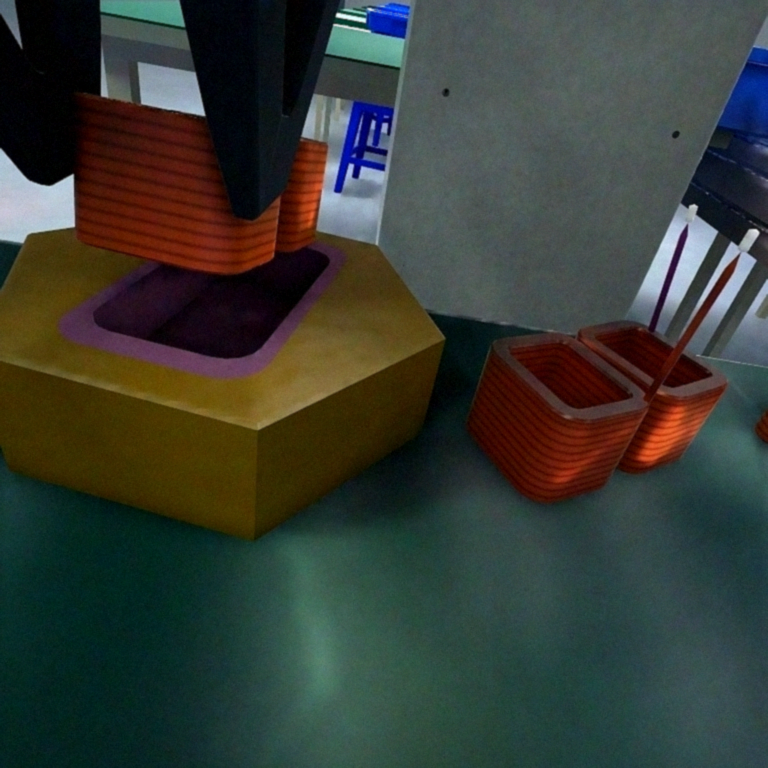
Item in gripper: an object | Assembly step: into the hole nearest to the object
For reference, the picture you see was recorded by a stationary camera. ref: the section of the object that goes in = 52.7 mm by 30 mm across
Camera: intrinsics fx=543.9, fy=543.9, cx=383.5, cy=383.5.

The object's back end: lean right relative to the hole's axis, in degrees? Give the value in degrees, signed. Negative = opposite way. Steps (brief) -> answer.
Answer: Lower end at [215, 240]
10 mm back along its center line: [219, 190]
If it were straight, that would be at [214, 191]
The difference has a component of 4.6 px right
At about 5.32 px/mm, that's 4.6 / 5.32 = 0.9 mm
Its back end leans asin(0.9 / 10) = 5° that way, so its lower end points left
Answer: 5
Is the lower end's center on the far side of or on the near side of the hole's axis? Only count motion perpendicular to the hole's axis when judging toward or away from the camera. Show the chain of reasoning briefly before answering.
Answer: Lower end at [215, 240], hole at [229, 282]
Gap along the axis ≈ 7.4 mm
Pushed straight in, it lands at [216, 273]
Its miss has a component of 8.6 px to the far side
Scale that way ≈ 2.09 px/mm
Offset = 8.6 / 2.09 = 4.1 mm
Answer: Far side
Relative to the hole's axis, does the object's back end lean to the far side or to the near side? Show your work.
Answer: Lower end at [215, 240]
10 mm back along its center line: [219, 190]
If it were straight, that would be at [214, 191]
The difference has a component of 3.1 px to the far side
At about 1.62 px/mm, that's 3.1 / 1.62 = 1.9 mm
Its back end leans asin(1.9 / 10) = 11° that way, so its lower end points to the near side
Answer: Far side
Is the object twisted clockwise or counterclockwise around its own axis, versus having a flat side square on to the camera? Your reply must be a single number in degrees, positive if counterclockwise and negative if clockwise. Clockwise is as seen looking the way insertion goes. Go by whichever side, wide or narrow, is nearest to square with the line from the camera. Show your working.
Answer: Across its lower end, its midline runs from [148, 224] to [284, 256]
Square to the camera, that would run from [136, 228] to [288, 250]
So it's rolled about 25° clockwise
Answer: -25
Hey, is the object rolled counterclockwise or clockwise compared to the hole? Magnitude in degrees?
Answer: 0°
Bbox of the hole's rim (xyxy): [74, 226, 336, 366]
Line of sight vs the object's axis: 79°
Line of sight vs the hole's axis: 64°
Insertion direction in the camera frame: [-0.16, 0.80, 0.57]
